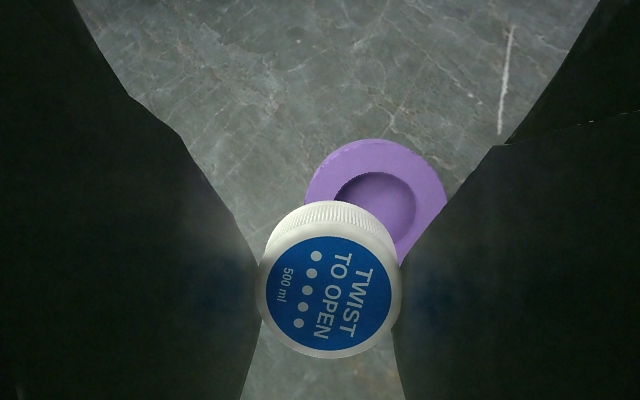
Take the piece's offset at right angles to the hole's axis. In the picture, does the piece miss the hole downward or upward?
It misses upward in the picture.

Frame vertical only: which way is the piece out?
Toward the top

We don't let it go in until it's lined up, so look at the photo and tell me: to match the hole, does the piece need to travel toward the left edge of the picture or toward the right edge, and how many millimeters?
Toward the right edge, 15.0 mm

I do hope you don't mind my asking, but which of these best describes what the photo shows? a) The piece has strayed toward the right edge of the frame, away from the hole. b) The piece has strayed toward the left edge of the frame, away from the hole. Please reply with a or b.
b

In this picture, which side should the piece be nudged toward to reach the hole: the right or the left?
It should be nudged toward the right.
